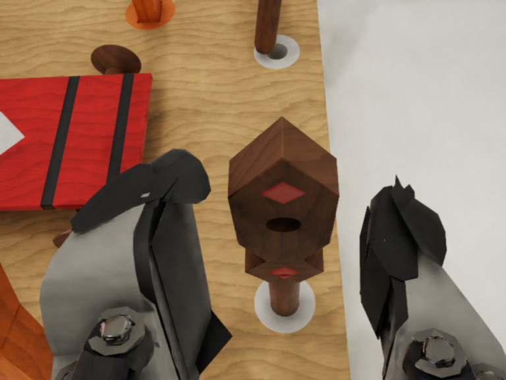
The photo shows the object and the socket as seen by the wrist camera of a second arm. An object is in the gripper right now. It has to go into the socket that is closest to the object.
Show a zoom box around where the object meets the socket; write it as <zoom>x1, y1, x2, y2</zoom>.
<zoom>200, 0, 300, 100</zoom>
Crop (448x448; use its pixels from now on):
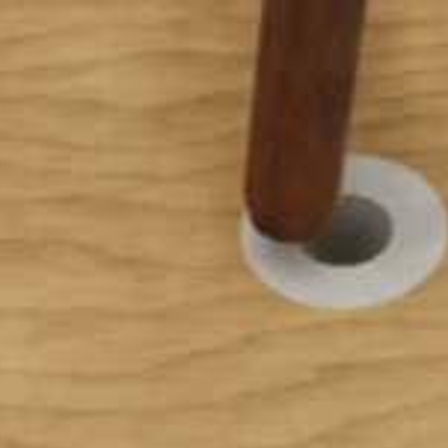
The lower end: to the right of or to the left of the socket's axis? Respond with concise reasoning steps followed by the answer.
Lower end at (287, 220), socket at (344, 229)
Gap along the axis ≈ 3.5 mm
Pushed straight in, it lands at (288, 242)
Its miss has a component of 55.8 px left
Scale that way ≈ 8.68 px/mm
Offset = 55.8 / 8.68 = 6.4 mm
Answer: left
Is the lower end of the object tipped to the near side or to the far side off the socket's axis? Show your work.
If it were straight, the object would be seen about 44° from end-on
It's seen about 52° from end-on
Its back end leans 52 - 44 = 8° to the far side, so its lower end points to the near side
Answer: near side
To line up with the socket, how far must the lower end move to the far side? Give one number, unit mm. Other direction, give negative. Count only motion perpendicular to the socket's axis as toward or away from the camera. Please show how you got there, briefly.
Lower end at (287, 220), socket at (344, 229)
Gap along the axis ≈ 3.5 mm
Pushed straight in, it lands at (288, 242)
Its miss has a component of 9.3 px to the near side
Scale that way ≈ 6.43 px/mm
Offset = 9.3 / 6.43 = 1.4 mm
Answer: 1.4
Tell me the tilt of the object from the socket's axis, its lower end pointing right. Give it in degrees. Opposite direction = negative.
-8
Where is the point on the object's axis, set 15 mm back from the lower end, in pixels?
(301, 108)
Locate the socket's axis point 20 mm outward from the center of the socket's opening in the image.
(341, 96)
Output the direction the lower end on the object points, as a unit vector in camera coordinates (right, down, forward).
[-0.08, 0.58, 0.81]
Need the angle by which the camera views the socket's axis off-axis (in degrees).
44
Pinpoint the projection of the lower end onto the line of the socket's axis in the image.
(343, 208)
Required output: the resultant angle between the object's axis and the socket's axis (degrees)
11
